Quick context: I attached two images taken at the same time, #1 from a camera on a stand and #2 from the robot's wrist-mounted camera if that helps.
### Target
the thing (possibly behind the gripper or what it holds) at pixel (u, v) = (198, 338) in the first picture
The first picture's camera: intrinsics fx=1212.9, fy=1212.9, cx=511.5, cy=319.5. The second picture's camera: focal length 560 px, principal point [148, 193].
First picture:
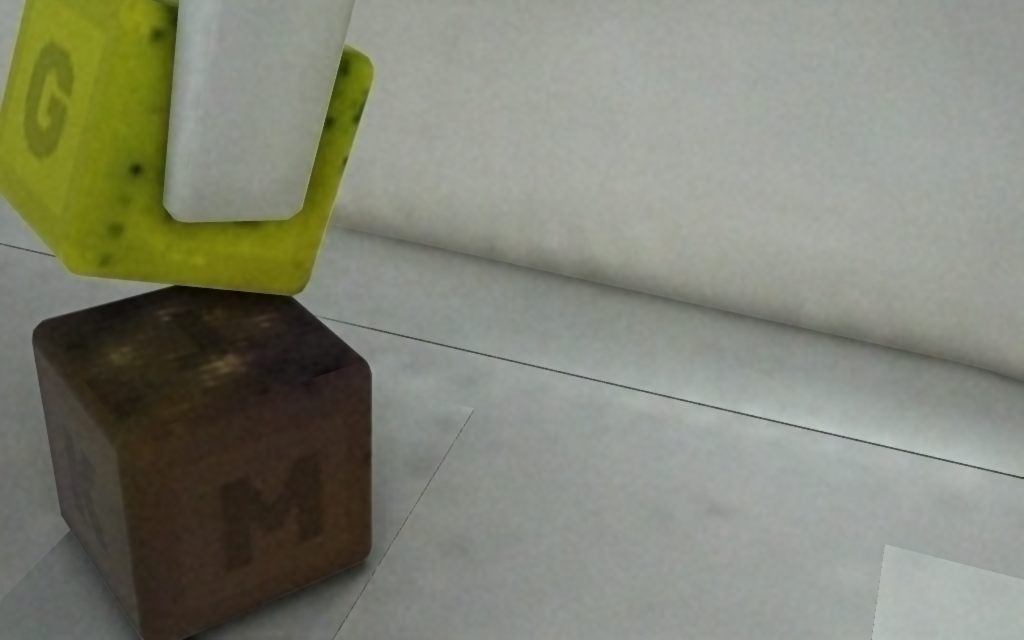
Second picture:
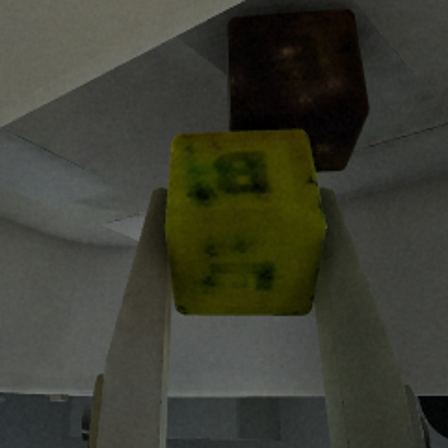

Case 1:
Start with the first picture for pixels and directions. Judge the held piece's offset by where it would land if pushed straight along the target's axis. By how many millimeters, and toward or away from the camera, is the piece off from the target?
15 mm away from the camera.
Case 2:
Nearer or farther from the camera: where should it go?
nearer
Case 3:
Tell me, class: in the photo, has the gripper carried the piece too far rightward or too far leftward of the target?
It has carried it too far leftward.
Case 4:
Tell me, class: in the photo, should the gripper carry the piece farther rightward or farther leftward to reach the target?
It should carry it farther rightward.
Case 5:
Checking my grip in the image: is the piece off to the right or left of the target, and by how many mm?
Left, 6 mm
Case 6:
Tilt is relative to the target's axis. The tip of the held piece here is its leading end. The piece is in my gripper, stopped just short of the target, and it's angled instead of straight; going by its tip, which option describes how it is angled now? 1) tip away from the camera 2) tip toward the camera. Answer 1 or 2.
2
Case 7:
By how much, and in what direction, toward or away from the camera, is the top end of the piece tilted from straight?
8° away from the camera
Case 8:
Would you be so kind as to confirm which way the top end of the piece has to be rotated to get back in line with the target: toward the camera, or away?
Toward
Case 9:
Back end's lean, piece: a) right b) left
a
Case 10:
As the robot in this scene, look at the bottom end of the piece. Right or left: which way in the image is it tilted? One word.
left
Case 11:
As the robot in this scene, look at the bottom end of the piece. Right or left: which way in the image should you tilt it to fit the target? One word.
right
